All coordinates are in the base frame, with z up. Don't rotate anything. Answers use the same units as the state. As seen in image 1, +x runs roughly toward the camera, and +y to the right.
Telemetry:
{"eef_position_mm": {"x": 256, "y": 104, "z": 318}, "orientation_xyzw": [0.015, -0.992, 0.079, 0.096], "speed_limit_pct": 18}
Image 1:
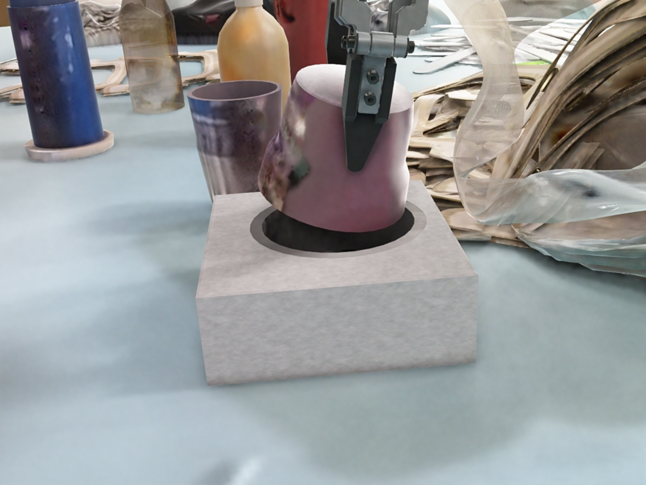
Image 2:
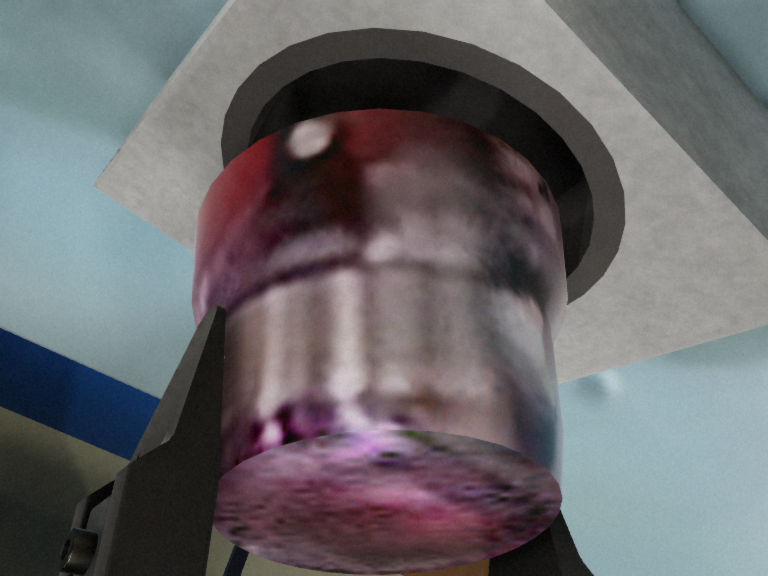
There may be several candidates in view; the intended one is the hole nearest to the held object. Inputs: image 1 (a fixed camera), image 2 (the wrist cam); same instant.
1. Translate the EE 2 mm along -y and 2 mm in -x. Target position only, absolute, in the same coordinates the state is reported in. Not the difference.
{"x": 254, "y": 102, "z": 318}
